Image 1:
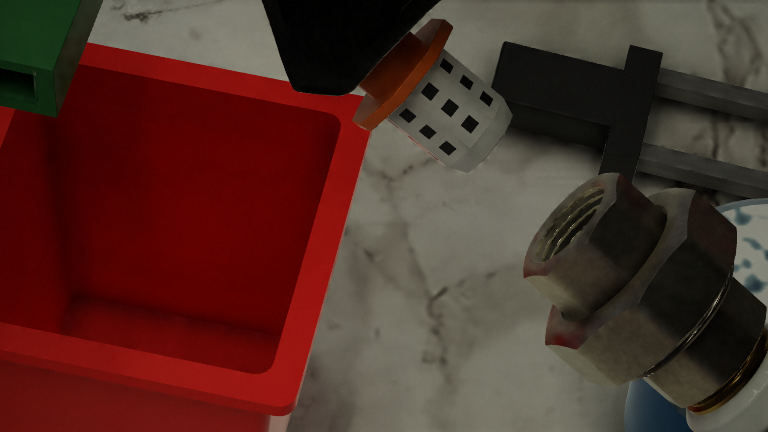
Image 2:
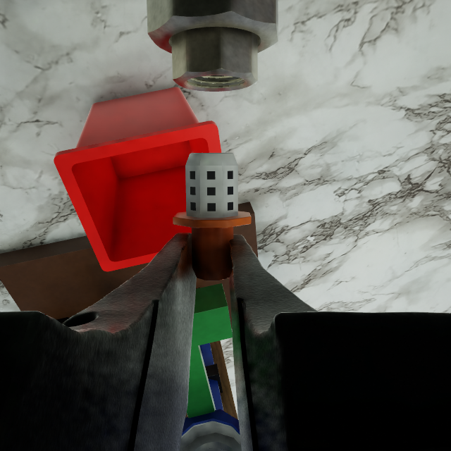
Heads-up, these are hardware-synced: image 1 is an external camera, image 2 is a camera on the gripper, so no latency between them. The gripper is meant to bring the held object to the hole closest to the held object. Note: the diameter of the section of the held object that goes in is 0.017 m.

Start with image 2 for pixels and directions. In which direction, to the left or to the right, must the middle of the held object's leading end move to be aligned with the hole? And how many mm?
right, 1.7 mm
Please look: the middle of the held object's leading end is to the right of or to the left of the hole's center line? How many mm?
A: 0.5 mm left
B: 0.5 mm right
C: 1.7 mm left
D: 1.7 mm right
C
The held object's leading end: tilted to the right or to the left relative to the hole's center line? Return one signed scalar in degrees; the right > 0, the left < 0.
0
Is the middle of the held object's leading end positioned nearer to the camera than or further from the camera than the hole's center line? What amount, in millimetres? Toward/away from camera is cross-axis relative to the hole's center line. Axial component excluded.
nearer, 0.1 mm
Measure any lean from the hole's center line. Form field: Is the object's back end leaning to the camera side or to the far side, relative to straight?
The back end leans 3° to the far side.
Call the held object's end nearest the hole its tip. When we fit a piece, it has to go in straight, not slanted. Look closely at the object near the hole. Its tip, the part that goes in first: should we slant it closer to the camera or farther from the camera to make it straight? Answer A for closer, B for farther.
B
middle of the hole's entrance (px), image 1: x=567, y=222
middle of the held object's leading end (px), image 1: x=487, y=143
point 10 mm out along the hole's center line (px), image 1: x=530, y=189
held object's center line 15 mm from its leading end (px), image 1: x=428, y=95
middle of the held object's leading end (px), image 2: x=211, y=153
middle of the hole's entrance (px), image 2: x=215, y=83
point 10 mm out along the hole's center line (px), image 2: x=216, y=114
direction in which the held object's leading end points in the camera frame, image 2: [-0.01, -0.99, -0.15]
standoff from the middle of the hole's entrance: 22.3 mm
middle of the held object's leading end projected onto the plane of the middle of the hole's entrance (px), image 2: x=210, y=83
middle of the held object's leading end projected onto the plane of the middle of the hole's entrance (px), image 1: x=570, y=216
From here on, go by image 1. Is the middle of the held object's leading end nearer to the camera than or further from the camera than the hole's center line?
further
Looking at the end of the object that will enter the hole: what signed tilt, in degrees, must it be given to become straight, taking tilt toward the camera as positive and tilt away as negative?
-2°
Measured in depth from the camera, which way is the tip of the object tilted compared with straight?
Toward the camera
